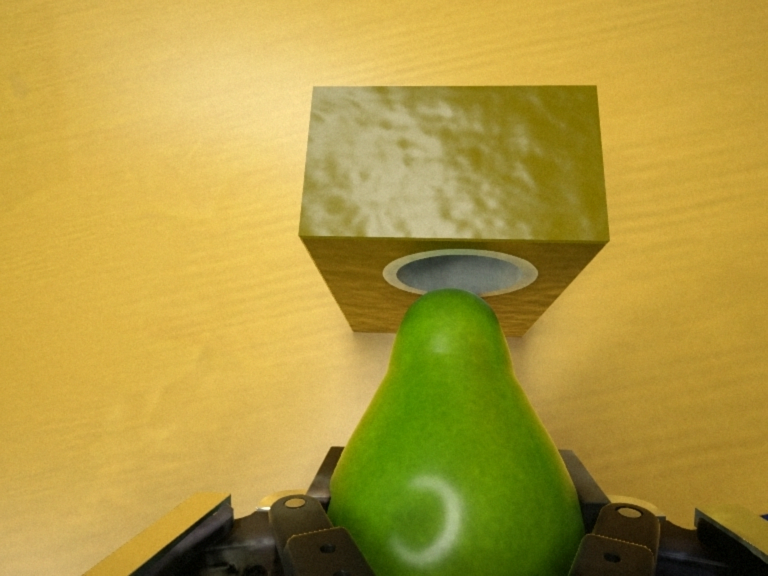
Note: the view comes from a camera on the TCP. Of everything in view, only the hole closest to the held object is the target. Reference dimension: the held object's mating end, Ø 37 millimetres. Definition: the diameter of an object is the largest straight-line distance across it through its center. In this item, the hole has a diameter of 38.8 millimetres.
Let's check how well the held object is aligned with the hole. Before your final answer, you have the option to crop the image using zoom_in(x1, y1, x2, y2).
zoom_in(260, 106, 730, 576)
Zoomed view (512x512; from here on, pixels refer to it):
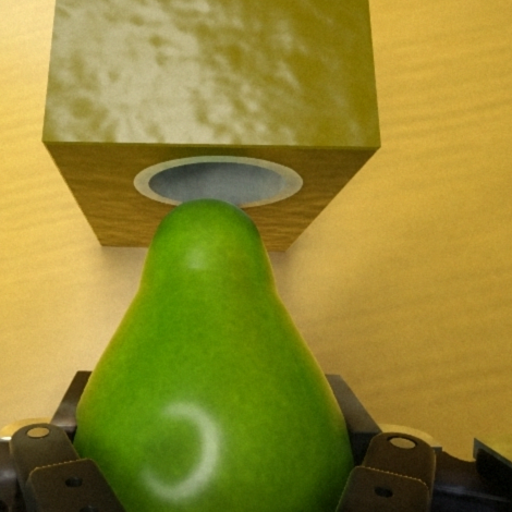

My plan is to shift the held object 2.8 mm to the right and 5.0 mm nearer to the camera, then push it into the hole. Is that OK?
Not yet. Swing the held object's tail end 8° further from the camera, pivoting on its leading end. Then make that move, and push it straight in.
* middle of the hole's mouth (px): (216, 186)
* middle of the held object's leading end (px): (206, 204)
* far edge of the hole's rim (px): (215, 205)
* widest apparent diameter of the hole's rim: 138 px
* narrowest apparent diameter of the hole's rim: 43 px
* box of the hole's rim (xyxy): [148, 162, 286, 205]
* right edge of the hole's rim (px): (286, 186)
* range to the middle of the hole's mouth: 16.5 cm
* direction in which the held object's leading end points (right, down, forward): [0.05, -0.90, 0.42]
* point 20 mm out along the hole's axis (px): (216, 255)
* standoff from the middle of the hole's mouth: 4.1 mm
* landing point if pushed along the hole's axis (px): (206, 191)
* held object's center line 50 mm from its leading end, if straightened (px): (204, 384)
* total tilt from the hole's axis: 8°
